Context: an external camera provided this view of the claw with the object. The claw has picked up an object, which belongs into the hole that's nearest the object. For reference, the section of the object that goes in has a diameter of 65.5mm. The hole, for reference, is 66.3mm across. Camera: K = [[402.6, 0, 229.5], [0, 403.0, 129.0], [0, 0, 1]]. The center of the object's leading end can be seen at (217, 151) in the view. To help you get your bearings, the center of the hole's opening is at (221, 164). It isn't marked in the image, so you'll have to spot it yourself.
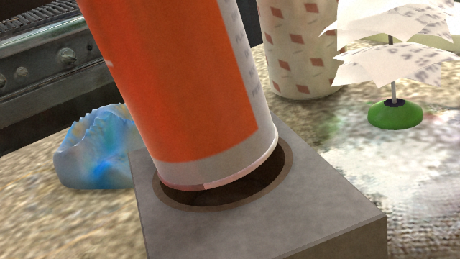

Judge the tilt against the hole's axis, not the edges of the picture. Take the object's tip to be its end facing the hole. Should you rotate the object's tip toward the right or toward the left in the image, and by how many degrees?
Toward the left, 6.3°

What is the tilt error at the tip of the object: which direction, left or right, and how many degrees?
Right, 6.3°

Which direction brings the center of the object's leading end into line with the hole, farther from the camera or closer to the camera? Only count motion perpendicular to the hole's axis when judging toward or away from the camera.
closer

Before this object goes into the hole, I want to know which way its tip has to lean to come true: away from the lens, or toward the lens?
Away from the lens

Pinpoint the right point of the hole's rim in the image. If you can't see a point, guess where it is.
(282, 148)

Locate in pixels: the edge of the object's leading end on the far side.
(211, 125)

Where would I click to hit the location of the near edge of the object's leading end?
(225, 185)

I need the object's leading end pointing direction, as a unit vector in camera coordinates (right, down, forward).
[0.31, 0.84, 0.44]

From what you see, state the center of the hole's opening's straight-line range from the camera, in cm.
21.2 cm

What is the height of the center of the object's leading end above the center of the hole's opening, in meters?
0.007

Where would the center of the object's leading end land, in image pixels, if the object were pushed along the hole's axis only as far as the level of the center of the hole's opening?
(220, 161)
